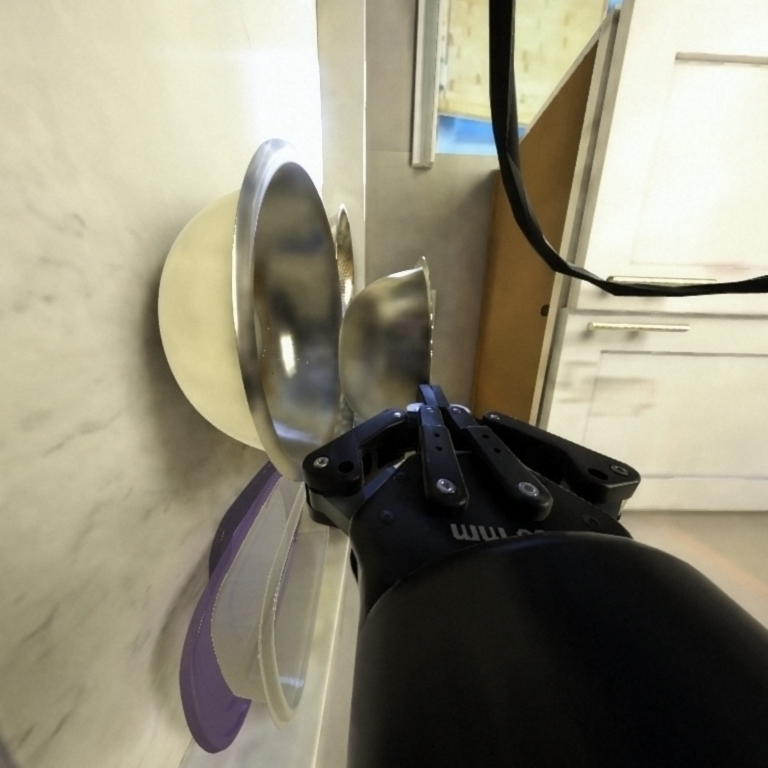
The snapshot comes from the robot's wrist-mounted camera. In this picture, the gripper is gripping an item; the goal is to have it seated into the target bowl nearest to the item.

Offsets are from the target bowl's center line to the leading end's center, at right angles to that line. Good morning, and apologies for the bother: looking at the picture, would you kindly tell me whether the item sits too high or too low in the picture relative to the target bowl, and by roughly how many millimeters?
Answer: Too low, by 22.0 mm

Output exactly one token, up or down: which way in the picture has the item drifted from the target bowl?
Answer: down
